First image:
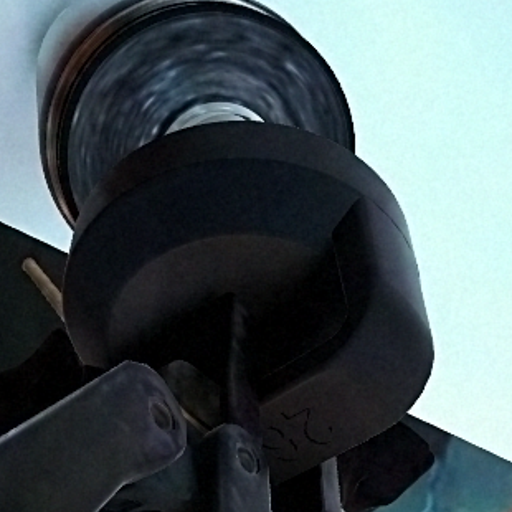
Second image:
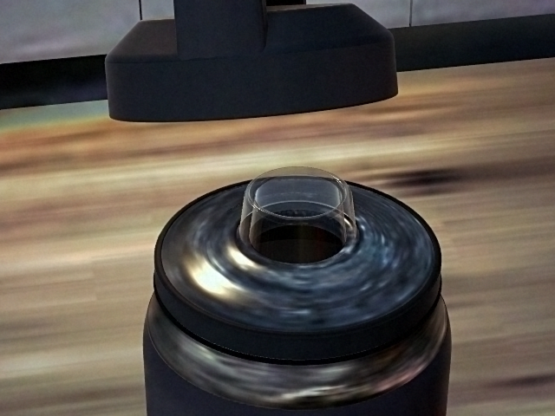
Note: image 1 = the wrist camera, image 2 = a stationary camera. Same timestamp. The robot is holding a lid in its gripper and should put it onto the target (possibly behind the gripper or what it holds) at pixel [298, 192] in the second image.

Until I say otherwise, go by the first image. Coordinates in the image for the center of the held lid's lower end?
[243, 270]

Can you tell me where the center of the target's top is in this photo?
[229, 174]

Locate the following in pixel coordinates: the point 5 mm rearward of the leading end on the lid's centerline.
[243, 284]

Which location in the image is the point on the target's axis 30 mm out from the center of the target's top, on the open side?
[259, 202]

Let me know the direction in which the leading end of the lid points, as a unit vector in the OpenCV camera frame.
[-0.05, -0.62, 0.78]

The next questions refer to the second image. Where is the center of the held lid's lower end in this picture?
[253, 104]

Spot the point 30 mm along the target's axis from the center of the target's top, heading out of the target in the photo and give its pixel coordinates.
[299, 89]

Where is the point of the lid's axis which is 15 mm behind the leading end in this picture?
[249, 47]

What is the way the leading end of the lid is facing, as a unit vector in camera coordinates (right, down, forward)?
[0.08, 0.98, 0.16]

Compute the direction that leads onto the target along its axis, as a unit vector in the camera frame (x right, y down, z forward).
[0.00, 0.84, 0.54]

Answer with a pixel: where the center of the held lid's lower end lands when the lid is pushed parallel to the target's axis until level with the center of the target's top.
[254, 164]

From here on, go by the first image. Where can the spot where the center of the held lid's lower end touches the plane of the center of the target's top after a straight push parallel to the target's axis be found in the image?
[227, 248]

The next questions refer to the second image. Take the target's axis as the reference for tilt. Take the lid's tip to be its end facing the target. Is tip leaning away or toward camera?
toward

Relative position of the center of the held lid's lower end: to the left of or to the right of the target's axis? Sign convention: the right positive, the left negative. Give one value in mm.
-11.6

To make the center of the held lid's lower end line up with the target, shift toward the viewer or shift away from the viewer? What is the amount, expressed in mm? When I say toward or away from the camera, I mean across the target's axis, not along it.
toward, 14.0 mm

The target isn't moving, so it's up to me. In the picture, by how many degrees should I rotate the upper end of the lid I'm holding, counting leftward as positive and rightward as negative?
-5°
